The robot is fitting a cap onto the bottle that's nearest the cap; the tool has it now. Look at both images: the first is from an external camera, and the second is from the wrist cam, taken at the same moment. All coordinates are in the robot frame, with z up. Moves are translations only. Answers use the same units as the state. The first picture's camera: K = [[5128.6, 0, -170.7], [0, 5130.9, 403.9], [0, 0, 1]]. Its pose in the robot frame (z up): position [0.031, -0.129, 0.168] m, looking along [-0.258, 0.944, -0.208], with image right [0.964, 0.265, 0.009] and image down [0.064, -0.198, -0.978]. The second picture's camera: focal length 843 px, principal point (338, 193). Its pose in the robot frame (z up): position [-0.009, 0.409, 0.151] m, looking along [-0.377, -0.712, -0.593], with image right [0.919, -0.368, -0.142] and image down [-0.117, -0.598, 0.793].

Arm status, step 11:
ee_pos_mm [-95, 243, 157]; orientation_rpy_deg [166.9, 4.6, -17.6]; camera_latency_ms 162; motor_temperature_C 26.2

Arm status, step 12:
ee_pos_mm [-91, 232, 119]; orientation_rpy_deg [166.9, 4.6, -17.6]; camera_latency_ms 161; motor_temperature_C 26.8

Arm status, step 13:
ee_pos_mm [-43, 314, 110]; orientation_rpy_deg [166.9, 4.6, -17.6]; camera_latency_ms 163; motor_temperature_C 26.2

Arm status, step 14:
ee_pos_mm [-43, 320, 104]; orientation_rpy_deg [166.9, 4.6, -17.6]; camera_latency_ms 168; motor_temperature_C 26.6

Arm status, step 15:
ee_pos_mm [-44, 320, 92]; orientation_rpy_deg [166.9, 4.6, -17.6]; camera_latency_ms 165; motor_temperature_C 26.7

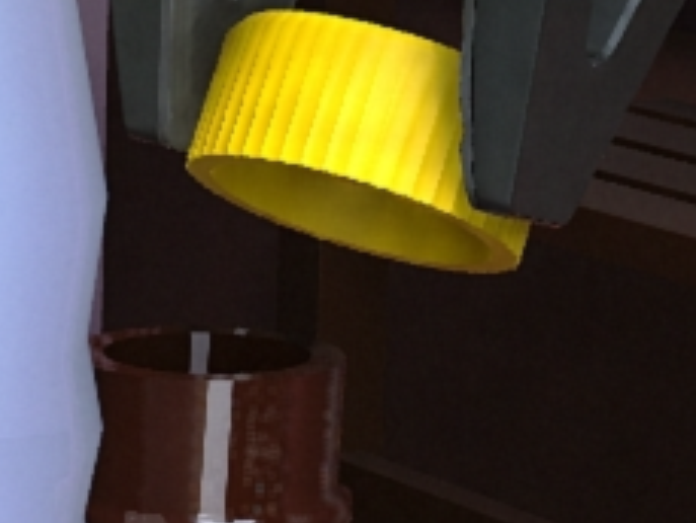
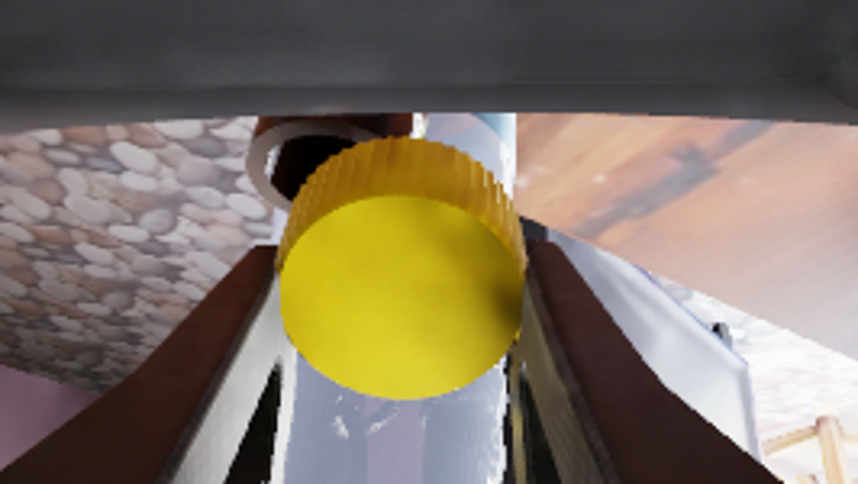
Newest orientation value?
[166.9, 4.6, -17.6]

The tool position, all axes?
[-44, 320, 92]

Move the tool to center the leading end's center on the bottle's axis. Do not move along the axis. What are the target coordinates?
[-57, 320, 92]

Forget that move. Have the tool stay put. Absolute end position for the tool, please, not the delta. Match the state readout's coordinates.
[-44, 320, 92]

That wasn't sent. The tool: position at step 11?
[-95, 243, 157]
